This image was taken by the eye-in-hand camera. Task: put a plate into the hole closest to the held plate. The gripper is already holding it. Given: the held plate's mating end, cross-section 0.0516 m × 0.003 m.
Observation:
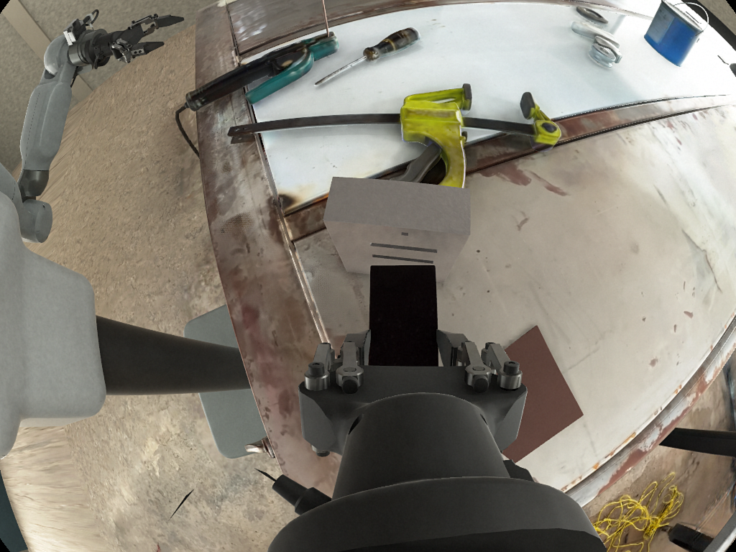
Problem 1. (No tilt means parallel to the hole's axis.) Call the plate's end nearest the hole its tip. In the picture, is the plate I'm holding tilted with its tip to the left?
Yes
